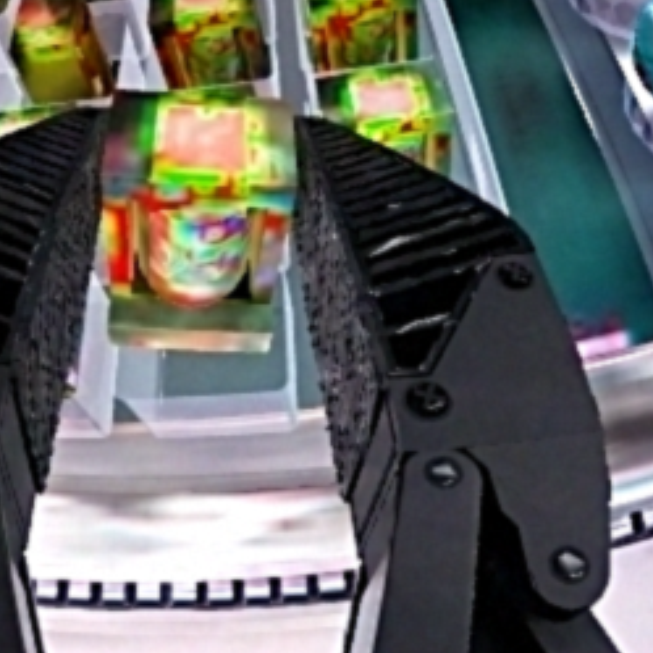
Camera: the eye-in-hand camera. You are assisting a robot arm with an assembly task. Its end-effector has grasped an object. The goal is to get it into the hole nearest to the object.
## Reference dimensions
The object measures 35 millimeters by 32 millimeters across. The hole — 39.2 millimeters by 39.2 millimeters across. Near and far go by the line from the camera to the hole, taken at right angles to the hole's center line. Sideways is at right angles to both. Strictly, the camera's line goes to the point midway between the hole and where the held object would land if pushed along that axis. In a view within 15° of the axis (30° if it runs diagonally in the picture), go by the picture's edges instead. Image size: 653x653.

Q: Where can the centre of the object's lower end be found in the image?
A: (190, 288)

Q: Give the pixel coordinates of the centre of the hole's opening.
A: (200, 318)

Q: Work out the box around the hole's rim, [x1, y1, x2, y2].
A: [109, 239, 290, 399]

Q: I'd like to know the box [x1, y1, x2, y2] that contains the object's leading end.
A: [125, 227, 249, 353]

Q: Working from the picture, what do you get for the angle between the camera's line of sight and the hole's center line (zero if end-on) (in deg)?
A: 30°

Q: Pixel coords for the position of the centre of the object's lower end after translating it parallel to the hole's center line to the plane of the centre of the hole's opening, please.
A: (202, 315)

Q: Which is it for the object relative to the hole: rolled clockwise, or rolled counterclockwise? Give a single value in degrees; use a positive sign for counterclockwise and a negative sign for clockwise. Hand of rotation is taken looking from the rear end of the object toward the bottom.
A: 0

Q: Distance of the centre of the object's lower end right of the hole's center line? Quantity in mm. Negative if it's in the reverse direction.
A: 0.7

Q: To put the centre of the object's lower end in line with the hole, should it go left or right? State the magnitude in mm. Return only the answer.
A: Left, 0.7 mm

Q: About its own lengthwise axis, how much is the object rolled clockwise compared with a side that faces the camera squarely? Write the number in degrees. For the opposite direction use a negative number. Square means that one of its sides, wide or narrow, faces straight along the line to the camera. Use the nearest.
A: -1

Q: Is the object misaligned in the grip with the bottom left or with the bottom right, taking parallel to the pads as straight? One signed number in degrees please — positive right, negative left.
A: -1

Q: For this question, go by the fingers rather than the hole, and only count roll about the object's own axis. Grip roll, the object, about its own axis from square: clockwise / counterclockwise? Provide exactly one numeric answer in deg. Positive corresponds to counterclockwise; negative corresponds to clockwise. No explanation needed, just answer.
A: -1

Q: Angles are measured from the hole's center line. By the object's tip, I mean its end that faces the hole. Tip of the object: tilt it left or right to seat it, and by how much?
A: Right by 13°

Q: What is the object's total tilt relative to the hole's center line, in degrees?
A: 14°

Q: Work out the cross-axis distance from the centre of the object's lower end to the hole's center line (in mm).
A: 0.8 mm
